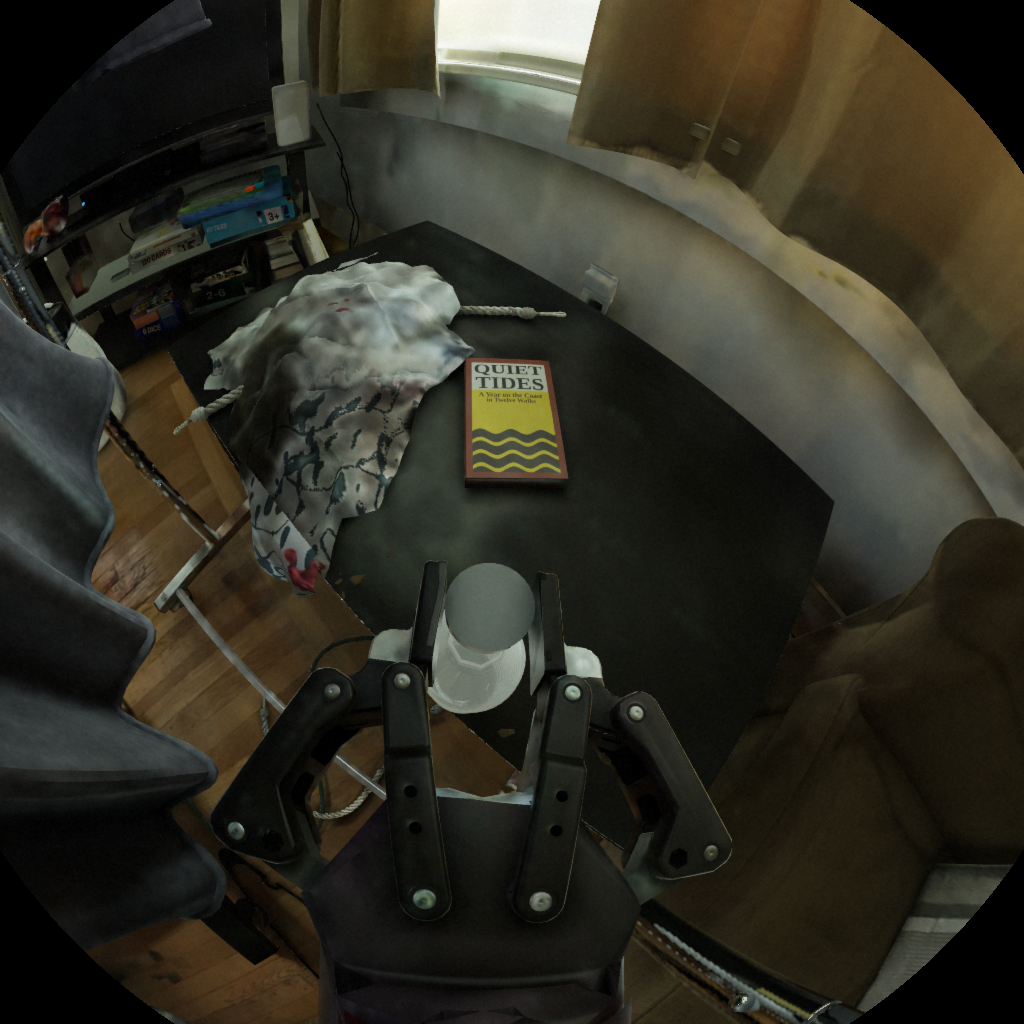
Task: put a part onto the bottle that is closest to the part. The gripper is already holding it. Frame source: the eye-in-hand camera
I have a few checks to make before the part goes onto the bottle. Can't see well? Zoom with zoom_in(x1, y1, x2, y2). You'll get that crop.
zoom_in(410, 540, 580, 710)
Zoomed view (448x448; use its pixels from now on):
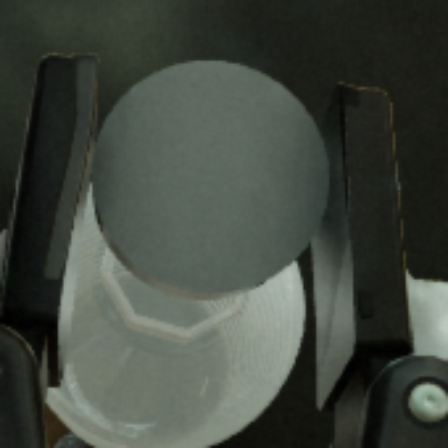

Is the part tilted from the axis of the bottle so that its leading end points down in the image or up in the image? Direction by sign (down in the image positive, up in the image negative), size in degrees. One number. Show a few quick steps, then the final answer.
Leading end at (203, 191)
10 mm back along its center line: (210, 177)
If it were straight, that would be at (210, 172)
The difference has a component of 5.1 px down in the image
At about 7.67 px/mm, that's 5.1 / 7.67 = 0.7 mm
Its top leans asin(0.7 / 10) = 4° that way, so its leading end points up in the image
Answer: -4

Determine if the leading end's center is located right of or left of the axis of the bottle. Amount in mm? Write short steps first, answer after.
Leading end at (203, 191), bottle at (178, 261)
Gap along the axis ≈ 29.3 mm
Pushed straight on, it lands at (186, 235)
Its miss has a component of 6.7 px right
Scale that way ≈ 6.33 px/mm
Offset = 6.7 / 6.33 = 1.1 mm
Answer: right, 1.1 mm

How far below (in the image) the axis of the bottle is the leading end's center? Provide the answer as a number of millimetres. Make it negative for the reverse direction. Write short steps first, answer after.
Leading end at (203, 191), bottle at (178, 261)
Gap along the axis ≈ 29.3 mm
Pushed straight on, it lands at (186, 235)
Its miss has a component of 26.6 px up in the image
Scale that way ≈ 6.14 px/mm
Offset = 26.6 / 6.14 = 4.3 mm
Answer: -4.3
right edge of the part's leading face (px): (312, 195)
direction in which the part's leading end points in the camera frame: [-0.14, 0.40, 0.91]
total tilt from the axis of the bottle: 4°
